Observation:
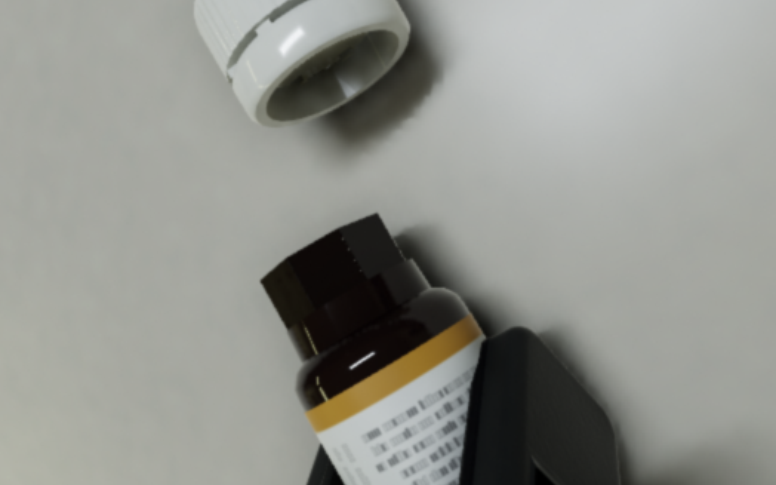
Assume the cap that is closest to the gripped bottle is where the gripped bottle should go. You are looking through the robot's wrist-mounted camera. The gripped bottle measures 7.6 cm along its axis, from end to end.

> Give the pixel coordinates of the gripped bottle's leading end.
(322, 248)
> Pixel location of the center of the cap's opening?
(333, 77)
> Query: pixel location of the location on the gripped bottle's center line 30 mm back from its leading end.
(443, 455)
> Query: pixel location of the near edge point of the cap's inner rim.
(323, 49)
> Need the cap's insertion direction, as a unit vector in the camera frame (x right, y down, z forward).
[-0.51, -0.86, 0.08]
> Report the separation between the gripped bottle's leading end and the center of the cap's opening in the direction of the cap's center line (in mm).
16.7 mm
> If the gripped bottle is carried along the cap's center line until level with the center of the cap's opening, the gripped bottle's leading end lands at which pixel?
(258, 137)
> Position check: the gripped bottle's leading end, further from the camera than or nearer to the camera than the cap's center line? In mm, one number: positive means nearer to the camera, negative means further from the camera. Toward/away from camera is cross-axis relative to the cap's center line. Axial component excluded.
-5.3
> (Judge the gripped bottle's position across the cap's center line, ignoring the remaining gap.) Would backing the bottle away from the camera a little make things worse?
Yes
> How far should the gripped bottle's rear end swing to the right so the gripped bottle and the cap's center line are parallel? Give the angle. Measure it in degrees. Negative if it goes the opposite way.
-0.2
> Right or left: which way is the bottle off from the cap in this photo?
It's off to the left.
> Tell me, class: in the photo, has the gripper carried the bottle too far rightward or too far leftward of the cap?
It has carried it too far leftward.
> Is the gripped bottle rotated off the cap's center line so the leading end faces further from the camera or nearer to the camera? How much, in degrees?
nearer, 0.6°
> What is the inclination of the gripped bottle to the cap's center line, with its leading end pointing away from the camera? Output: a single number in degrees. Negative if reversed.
-0.6
